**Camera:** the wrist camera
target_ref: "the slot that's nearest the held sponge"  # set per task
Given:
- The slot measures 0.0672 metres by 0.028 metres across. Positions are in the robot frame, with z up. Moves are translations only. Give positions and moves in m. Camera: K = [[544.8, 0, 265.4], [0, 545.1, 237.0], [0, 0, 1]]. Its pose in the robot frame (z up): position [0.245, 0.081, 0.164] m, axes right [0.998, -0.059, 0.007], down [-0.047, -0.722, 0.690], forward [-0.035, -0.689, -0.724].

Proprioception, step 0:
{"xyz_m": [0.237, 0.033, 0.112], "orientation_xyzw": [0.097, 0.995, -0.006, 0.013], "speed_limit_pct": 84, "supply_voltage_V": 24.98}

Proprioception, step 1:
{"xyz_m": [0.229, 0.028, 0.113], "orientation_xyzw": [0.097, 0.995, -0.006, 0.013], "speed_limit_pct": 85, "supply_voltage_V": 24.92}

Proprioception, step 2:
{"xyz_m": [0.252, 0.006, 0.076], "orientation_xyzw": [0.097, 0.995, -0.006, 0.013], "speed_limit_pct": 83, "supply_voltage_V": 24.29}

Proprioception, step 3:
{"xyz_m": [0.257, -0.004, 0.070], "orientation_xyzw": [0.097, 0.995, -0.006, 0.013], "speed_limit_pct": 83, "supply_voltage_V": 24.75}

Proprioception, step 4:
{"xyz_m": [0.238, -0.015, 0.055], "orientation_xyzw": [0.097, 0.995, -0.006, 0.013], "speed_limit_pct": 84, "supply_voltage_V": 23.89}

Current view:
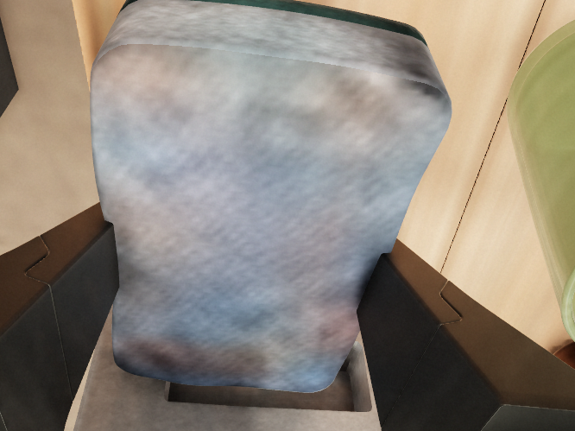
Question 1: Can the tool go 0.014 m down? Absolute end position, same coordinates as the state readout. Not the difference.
[0.238, -0.015, 0.041]

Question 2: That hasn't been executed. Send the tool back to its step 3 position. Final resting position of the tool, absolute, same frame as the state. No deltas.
[0.257, -0.004, 0.070]

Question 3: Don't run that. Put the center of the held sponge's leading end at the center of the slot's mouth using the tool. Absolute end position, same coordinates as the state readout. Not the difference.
[0.251, -0.025, 0.055]
